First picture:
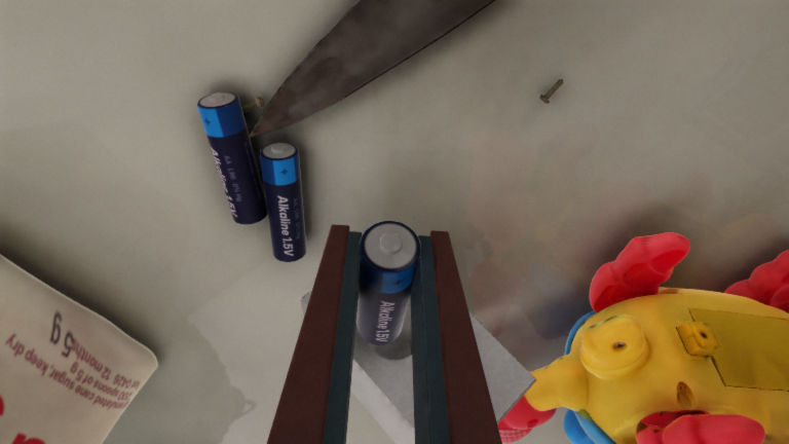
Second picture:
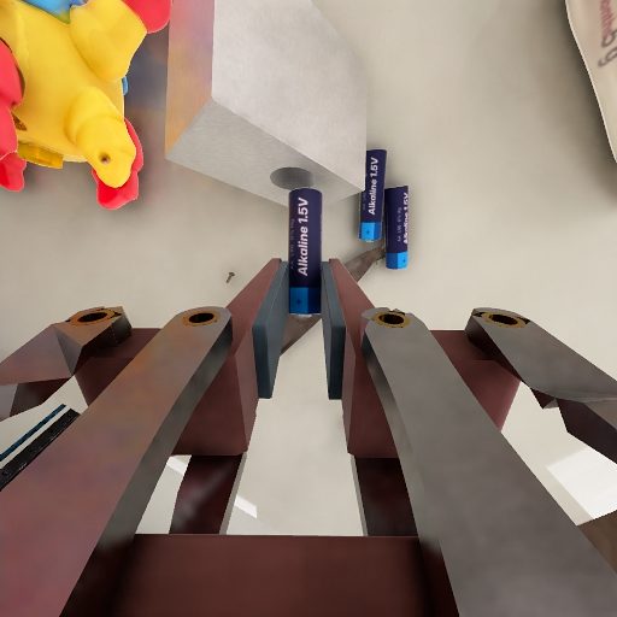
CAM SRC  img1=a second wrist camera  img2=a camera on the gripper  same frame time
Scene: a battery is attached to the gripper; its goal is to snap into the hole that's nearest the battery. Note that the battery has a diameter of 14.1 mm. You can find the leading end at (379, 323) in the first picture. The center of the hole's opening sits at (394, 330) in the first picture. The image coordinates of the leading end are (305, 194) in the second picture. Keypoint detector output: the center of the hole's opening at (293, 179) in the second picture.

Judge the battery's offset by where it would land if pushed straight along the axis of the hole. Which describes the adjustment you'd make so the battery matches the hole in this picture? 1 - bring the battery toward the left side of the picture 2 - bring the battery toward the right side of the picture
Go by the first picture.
2
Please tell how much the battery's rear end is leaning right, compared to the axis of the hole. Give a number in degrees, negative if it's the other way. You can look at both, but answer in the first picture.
-2.2
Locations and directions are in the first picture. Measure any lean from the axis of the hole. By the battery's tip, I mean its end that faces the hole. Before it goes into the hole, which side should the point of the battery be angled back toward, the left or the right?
It should be angled back toward the left.
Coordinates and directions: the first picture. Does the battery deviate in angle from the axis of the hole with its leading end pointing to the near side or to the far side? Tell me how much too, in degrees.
3.9° to the near side
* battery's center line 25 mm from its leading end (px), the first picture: (384, 289)
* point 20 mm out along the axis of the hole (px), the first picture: (401, 311)
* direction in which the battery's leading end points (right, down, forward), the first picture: [-0.08, 0.54, 0.84]
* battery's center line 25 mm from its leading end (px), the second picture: (305, 255)
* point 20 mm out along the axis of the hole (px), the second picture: (291, 228)
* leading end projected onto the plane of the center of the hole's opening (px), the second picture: (305, 180)
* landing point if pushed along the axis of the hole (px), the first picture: (378, 328)
